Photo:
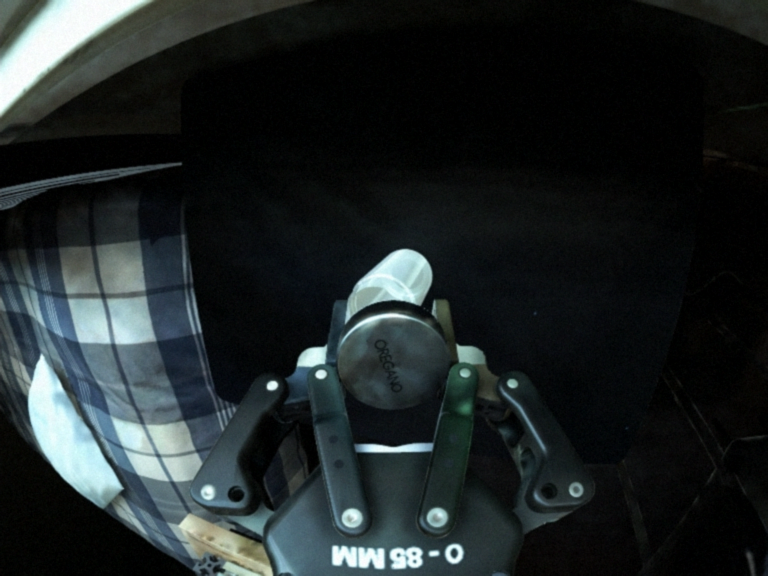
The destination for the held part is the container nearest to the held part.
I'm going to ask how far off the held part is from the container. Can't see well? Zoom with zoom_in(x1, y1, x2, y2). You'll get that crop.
zoom_in(260, 200, 550, 490)
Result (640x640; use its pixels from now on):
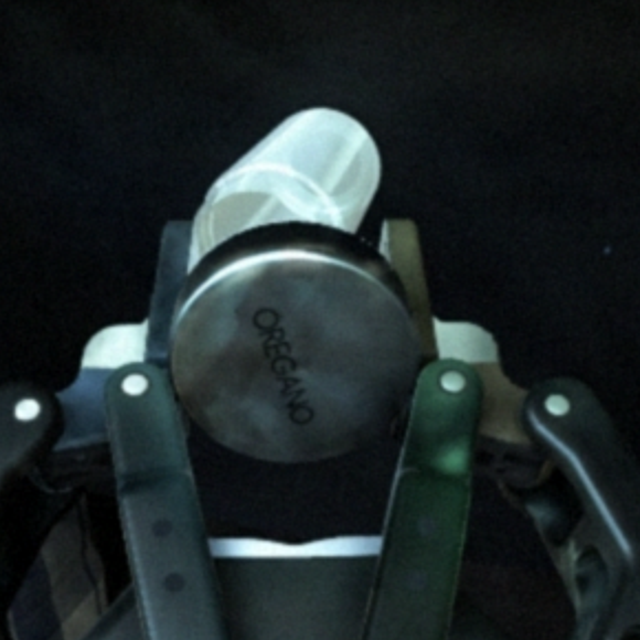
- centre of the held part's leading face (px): (292, 327)
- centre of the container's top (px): (256, 251)
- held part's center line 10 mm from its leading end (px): (294, 356)
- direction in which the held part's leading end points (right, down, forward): [0.00, -0.37, 0.93]
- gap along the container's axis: 63.1 mm
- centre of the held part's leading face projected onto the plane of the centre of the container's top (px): (352, 212)
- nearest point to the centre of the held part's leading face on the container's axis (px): (168, 369)
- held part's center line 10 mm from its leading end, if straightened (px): (278, 353)
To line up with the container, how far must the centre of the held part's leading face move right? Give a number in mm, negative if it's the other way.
-25.6
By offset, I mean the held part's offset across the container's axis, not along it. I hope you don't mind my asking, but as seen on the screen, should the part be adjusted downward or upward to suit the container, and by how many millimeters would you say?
Downward, 13.5 mm
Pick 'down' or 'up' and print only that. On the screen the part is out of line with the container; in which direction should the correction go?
down
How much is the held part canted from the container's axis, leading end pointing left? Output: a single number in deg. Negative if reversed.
15
